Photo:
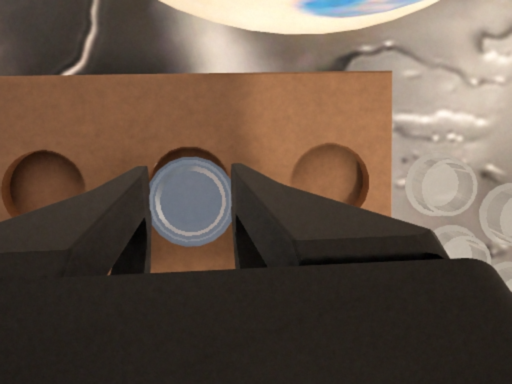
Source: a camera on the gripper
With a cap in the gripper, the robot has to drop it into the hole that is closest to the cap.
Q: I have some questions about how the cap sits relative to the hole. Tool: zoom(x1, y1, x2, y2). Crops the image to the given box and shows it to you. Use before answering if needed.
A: zoom(140, 100, 310, 270)
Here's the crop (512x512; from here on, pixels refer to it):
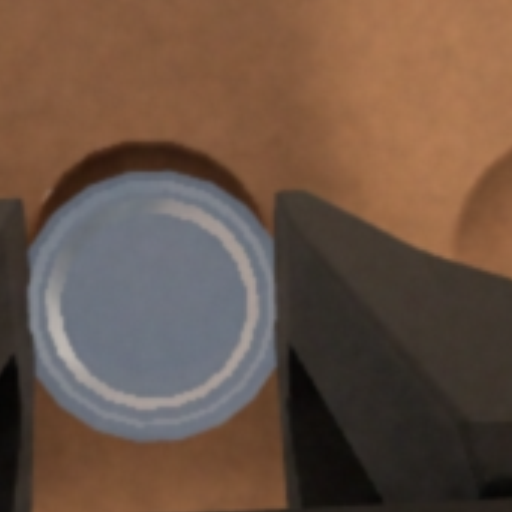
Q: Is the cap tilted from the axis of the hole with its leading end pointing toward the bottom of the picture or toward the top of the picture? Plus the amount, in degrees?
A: Down, 8°
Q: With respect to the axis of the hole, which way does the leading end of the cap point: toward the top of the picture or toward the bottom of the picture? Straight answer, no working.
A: Down
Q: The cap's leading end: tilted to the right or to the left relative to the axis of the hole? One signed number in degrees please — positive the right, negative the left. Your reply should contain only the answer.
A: -1
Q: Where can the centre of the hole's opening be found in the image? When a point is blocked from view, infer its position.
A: [148, 263]
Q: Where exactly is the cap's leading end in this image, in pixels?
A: [154, 306]
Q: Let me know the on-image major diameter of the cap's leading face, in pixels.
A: 271 px
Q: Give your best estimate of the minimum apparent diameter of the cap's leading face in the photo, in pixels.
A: 265 px
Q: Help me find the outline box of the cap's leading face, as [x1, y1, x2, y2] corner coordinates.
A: [19, 173, 287, 440]
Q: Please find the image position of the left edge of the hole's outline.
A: [23, 263]
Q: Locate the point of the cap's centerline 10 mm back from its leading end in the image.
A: [153, 303]
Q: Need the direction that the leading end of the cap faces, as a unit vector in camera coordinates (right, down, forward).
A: [-0.10, 0.03, 0.99]
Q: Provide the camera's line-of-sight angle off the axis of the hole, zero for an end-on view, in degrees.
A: 6°
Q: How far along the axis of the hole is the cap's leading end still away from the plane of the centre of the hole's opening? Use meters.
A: Can't tell exactly from nearly end-on: roughly 0.0200 to 0.0390 m. A look from the side would help.
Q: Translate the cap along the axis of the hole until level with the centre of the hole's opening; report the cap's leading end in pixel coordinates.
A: [164, 269]
